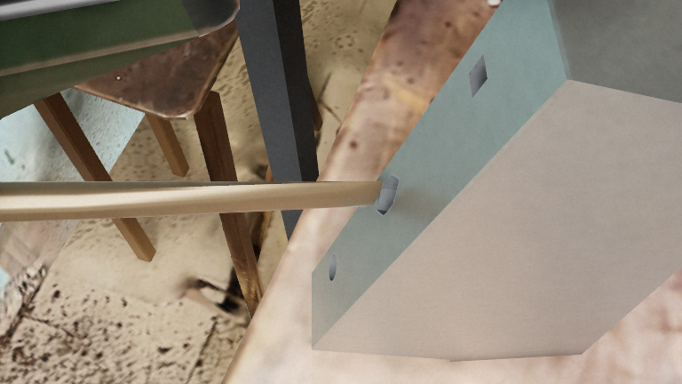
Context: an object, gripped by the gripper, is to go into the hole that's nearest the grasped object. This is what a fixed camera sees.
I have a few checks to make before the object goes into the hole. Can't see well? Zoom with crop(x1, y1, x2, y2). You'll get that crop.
crop(270, 100, 500, 330)
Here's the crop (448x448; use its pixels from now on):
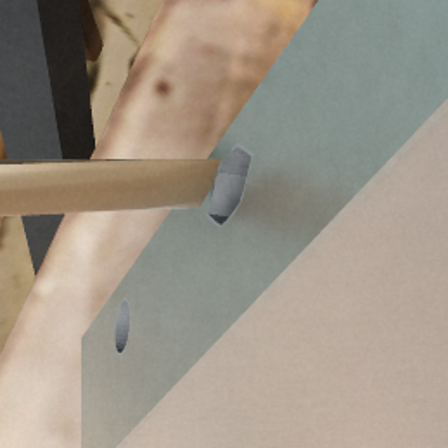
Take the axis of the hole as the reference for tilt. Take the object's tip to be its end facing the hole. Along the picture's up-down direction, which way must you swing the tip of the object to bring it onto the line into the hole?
Downward
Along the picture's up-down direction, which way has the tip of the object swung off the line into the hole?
Upward
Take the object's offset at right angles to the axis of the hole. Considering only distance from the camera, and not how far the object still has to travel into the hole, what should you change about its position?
Move it farther from the camera
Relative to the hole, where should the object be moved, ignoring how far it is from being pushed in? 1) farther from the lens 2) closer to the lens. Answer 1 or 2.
1
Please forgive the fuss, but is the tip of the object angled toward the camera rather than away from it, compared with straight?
Yes
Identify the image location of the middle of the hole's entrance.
[228, 186]
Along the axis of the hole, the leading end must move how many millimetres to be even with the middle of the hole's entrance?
3 mm
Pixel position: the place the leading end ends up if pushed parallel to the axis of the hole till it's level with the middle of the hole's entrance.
[233, 187]
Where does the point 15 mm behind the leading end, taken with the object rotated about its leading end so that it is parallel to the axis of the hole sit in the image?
[97, 167]
